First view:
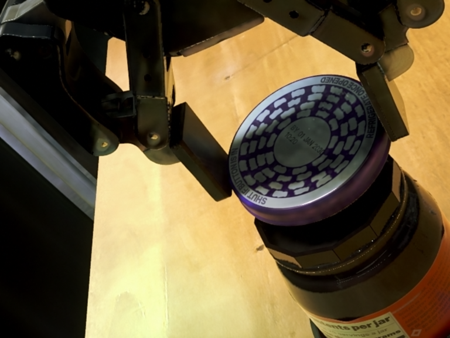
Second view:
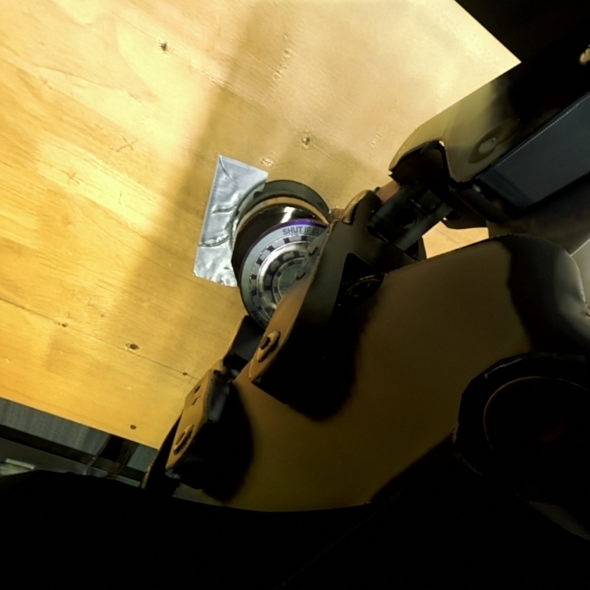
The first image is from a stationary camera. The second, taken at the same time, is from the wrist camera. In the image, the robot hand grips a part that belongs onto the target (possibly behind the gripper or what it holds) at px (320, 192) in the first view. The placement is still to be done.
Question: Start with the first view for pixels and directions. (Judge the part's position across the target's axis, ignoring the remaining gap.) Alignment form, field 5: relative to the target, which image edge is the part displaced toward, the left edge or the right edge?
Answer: Right edge

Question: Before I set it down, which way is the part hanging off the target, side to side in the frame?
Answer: Right

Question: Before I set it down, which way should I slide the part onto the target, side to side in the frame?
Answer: Left

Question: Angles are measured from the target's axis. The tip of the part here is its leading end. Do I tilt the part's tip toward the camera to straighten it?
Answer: Yes.

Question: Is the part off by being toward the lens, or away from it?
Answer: Away from the lens, 12 mm.

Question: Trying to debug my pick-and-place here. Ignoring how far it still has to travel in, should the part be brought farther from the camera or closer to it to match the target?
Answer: Closer
